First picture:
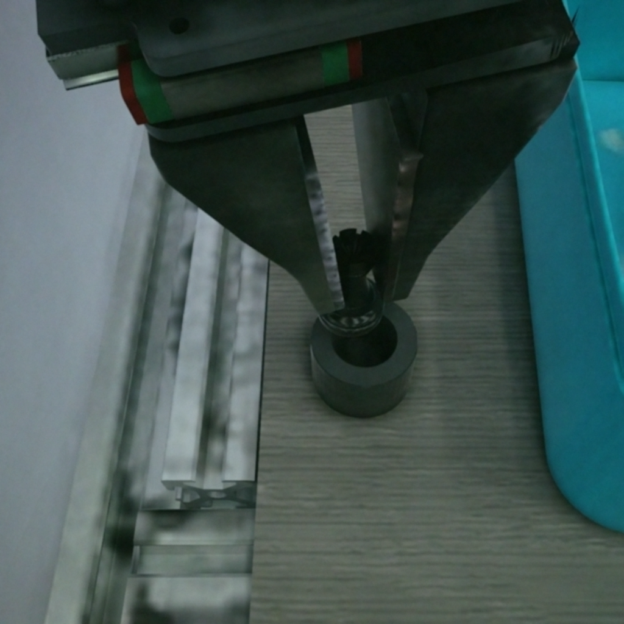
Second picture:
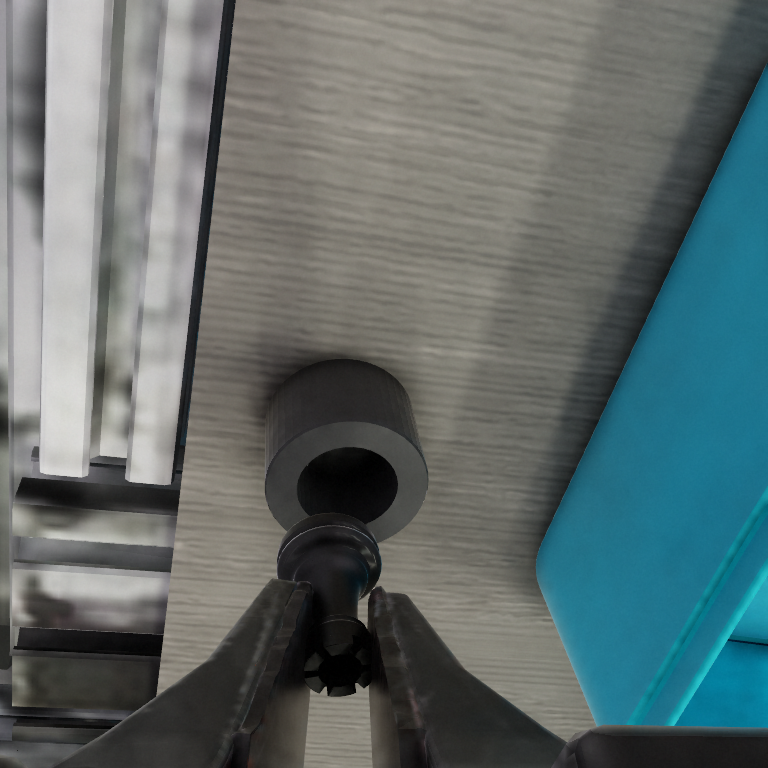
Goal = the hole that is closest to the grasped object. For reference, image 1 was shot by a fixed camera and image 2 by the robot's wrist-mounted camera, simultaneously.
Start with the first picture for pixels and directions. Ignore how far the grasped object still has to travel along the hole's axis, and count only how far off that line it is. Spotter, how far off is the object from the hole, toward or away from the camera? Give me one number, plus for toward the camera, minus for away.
+1.5 mm
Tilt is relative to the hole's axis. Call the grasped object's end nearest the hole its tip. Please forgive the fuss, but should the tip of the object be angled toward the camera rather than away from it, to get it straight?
No
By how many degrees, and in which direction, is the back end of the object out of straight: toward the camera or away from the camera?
2°, away from the camera
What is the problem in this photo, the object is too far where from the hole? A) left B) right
A
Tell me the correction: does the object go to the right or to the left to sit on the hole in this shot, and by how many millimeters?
To the right, 4.4 millimeters
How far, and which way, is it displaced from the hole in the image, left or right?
4.4 mm left
